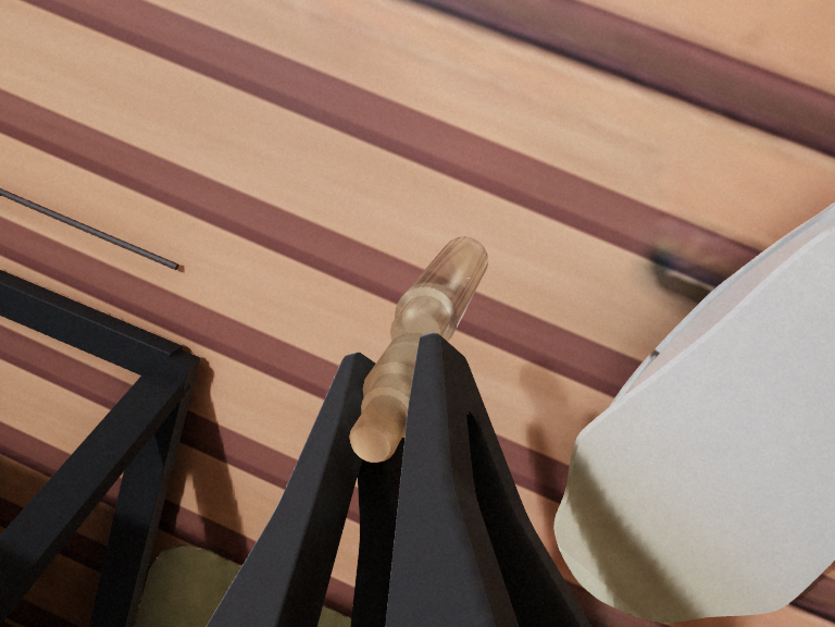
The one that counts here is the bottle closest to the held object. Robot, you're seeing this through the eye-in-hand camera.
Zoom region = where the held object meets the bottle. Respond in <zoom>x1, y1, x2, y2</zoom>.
<zoom>330, 280, 520, 470</zoom>
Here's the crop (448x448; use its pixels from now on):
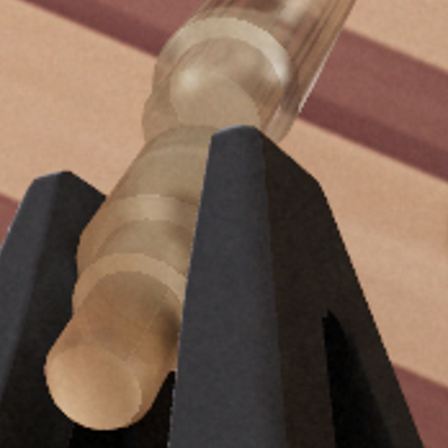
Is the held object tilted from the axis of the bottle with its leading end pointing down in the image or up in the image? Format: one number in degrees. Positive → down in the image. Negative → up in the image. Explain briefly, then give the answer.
Leading end at [206, 199]
20 mm back along its center line: [133, 321]
If it were straight, that would be at [147, 297]
The difference has a component of 26.1 px down in the image
At about 12.4 px/mm, that's 26.1 / 12.4 = 2.1 mm
Its back end leans asin(2.1 / 20) = 6° that way, so its leading end points up in the image
Answer: -6
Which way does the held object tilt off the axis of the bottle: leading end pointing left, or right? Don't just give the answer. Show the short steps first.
Leading end at [206, 199]
20 mm back along its center line: [133, 321]
If it were straight, that would be at [147, 297]
The difference has a component of 14.6 px left
At about 13.29 px/mm, that's 14.6 / 13.29 = 1.1 mm
Its back end leans asin(1.1 / 20) = 3° that way, so its leading end points right
Answer: right
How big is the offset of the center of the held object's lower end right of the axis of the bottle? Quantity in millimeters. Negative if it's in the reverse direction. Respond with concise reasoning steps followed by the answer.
Leading end at [206, 199], bottle at [201, 127]
Gap along the axis ≈ 4.0 mm
Pushed straight on, it lands at [216, 183]
Its miss has a component of 15.3 px right
Scale that way ≈ 11.41 px/mm
Offset = 15.3 / 11.41 = 1.3 mm
Answer: 1.3
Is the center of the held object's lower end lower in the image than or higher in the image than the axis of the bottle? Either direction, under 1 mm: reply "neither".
lower
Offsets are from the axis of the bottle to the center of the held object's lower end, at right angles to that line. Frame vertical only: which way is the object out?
Toward the bottom
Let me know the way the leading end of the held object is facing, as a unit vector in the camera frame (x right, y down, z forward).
[0.27, -0.39, 0.88]
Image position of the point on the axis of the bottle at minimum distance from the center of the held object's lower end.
[190, 143]
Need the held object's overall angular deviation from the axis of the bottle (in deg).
7
